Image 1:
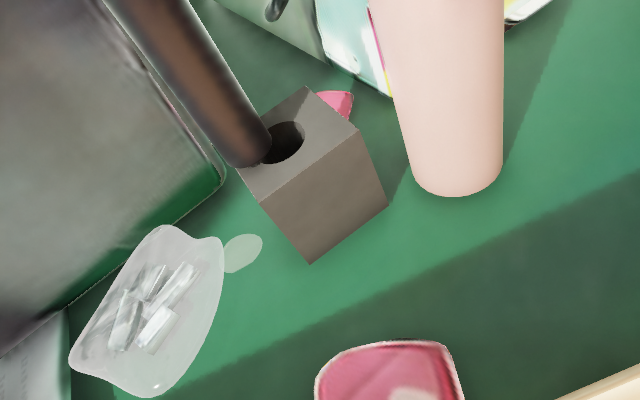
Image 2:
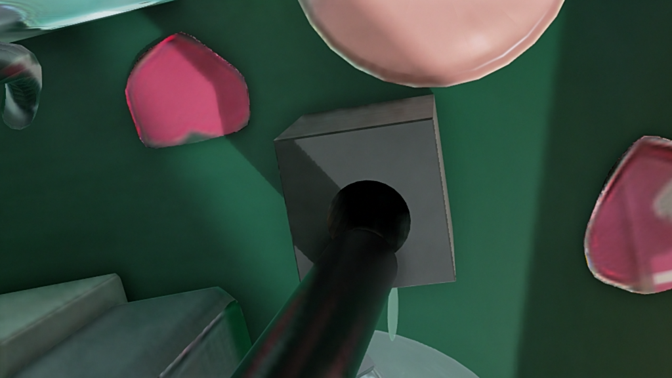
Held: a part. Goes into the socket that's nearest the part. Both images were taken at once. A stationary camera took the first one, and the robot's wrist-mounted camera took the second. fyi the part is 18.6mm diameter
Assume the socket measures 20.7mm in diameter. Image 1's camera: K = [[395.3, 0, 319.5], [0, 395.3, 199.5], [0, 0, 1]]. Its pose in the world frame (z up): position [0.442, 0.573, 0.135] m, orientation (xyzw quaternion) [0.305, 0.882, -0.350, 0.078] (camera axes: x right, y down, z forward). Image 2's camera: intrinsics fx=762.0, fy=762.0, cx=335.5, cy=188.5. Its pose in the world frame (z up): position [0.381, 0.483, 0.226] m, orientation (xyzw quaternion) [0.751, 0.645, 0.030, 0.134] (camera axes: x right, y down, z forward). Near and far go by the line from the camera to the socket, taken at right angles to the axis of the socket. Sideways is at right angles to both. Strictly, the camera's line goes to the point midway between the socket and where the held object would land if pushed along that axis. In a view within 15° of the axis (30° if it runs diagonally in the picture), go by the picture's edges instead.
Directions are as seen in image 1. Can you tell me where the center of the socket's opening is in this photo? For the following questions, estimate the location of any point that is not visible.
[278, 141]
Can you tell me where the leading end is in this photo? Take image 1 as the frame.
[249, 150]
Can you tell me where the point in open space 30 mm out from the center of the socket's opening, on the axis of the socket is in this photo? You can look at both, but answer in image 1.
[236, 75]
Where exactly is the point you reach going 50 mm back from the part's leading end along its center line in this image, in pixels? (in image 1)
[160, 20]
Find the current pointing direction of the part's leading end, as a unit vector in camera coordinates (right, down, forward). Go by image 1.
[0.37, 0.63, 0.69]
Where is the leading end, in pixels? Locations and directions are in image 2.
[360, 264]
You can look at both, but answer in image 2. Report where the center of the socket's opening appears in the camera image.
[368, 221]
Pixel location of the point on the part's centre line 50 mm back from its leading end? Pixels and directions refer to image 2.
[312, 349]
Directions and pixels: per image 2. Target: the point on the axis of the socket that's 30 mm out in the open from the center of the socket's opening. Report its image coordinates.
[355, 261]
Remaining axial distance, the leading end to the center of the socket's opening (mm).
1.7 mm
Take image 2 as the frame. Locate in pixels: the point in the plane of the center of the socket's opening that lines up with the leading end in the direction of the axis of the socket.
[361, 261]
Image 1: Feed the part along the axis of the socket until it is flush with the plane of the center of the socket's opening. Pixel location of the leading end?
[252, 153]
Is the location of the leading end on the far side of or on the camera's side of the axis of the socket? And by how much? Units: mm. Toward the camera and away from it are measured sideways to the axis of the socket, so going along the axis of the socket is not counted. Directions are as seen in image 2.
far side, 10.7 mm
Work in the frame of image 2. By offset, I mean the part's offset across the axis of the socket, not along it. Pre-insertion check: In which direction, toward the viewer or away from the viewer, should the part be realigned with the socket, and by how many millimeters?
Toward the viewer, 10.7 mm
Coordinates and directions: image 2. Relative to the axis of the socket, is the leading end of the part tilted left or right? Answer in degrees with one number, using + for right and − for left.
5
